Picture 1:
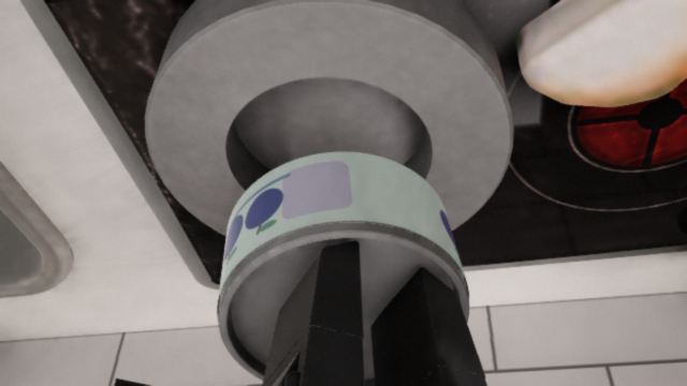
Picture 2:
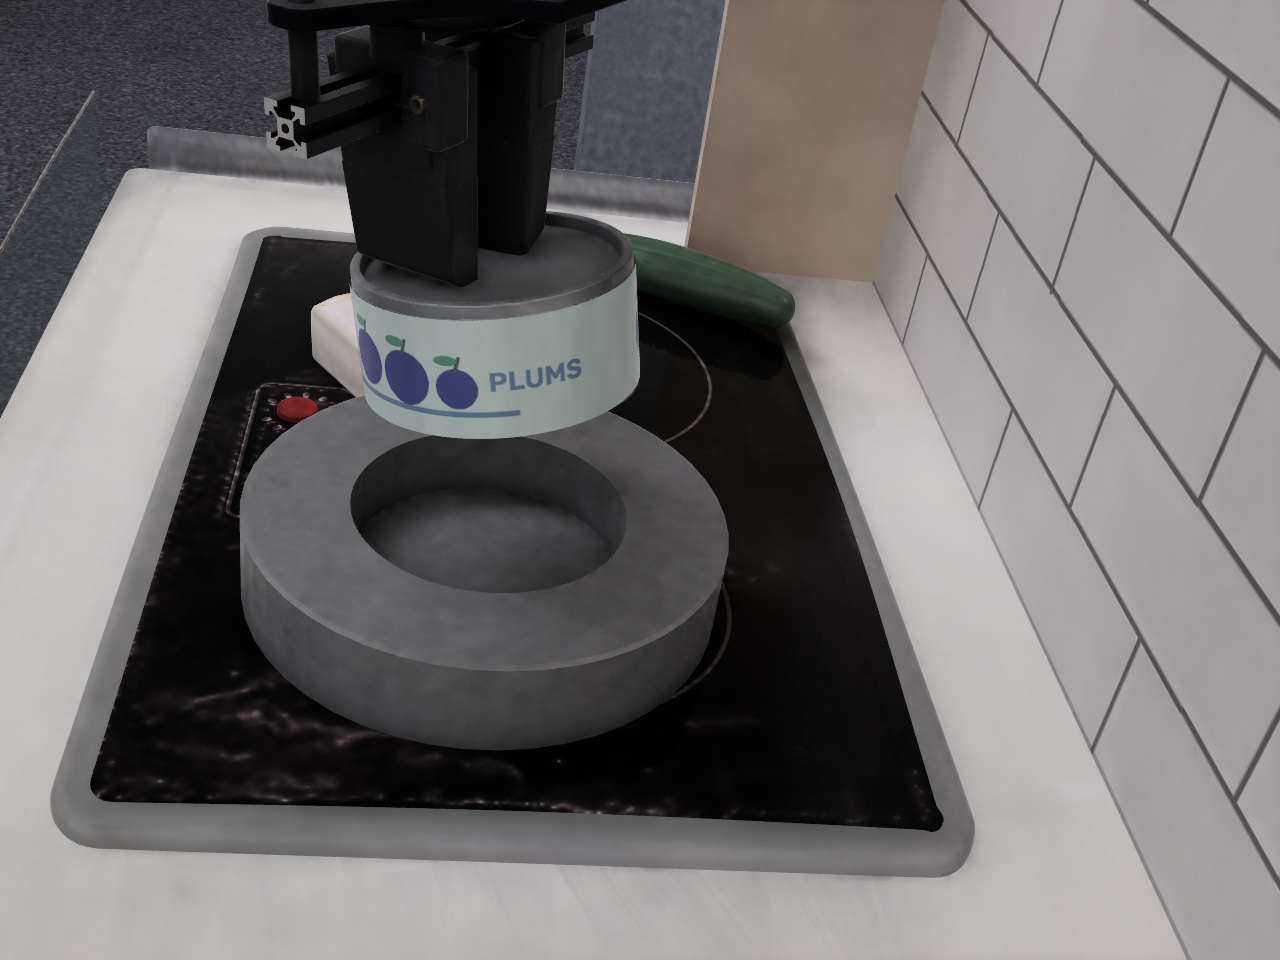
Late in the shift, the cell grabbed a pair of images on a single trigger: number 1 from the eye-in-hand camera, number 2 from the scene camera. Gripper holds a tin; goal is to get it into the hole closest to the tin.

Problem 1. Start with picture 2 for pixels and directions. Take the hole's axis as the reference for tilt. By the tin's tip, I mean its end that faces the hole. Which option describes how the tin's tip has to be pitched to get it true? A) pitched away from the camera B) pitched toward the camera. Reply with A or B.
A

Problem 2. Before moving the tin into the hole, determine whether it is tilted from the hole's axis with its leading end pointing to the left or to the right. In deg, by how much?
10° right

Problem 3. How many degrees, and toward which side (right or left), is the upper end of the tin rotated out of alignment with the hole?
10° to the left

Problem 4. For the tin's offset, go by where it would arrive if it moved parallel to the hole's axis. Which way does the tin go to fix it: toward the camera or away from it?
Toward the camera, 3.9 mm.
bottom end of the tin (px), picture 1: [338, 242]
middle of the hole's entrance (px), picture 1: [329, 159]
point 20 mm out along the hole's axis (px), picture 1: [327, 206]
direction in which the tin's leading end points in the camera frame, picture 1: [-0.06, -0.62, 0.78]
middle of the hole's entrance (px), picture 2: [490, 506]
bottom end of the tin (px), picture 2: [502, 376]
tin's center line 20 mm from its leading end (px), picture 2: [495, 296]
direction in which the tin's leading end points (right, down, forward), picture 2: [0.04, 0.88, 0.48]
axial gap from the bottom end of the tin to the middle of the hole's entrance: 34.3 mm
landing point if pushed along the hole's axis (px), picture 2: [490, 497]
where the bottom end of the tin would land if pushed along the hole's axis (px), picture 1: [341, 158]

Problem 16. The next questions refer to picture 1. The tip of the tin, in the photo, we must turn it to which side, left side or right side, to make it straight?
right

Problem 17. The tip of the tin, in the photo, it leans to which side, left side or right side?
left
